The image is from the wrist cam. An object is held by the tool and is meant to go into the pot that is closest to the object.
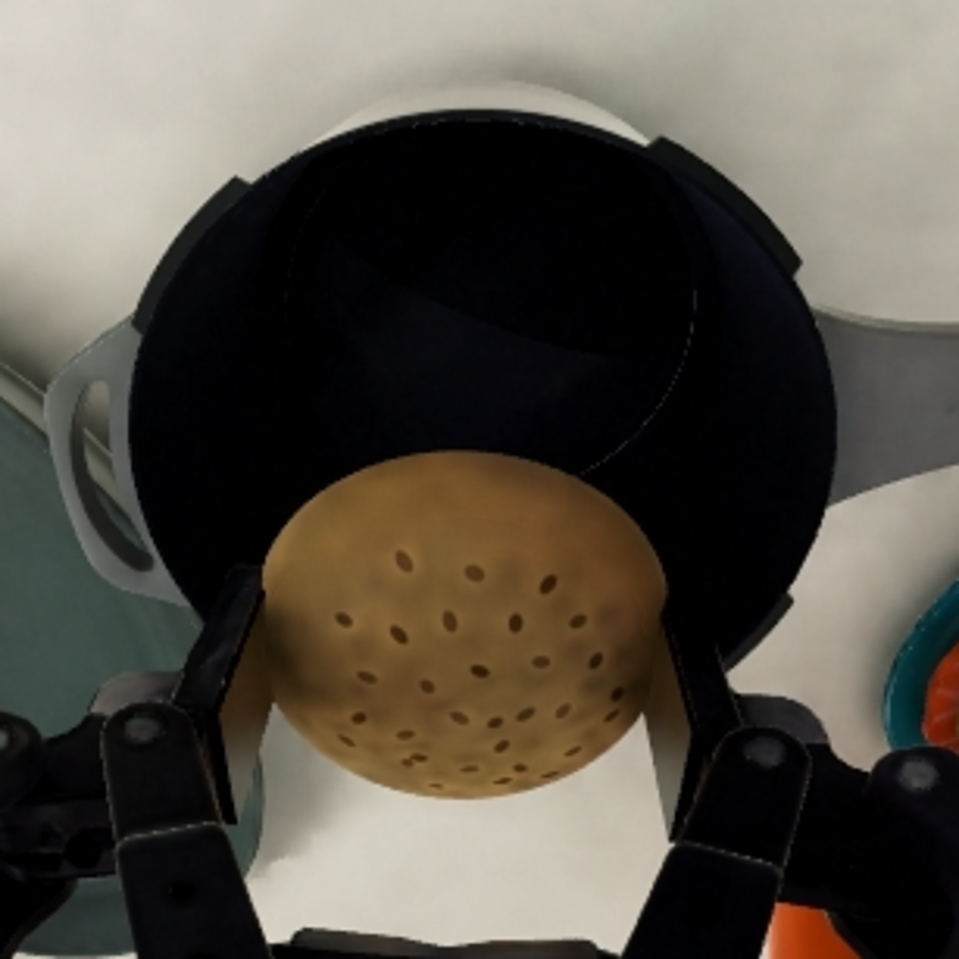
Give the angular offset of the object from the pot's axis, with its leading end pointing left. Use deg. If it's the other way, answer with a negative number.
-1
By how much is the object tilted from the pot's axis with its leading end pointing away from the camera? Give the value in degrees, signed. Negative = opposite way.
-5
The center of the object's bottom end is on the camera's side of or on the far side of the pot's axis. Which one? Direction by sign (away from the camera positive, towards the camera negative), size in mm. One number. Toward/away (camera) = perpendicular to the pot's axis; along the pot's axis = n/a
24.6
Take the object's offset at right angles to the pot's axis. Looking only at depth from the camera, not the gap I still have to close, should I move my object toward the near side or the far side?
Toward the near side.
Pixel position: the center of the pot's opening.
(480, 479)
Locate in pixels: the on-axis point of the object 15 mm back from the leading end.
(456, 687)
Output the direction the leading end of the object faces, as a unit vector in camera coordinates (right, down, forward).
[0.02, -0.38, 0.92]
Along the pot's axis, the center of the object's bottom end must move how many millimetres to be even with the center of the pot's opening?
4.3 mm
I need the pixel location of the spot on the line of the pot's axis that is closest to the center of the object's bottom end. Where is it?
(479, 493)
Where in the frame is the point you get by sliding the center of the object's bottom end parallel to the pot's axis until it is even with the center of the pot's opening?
(462, 607)
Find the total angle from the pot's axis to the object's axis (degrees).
5
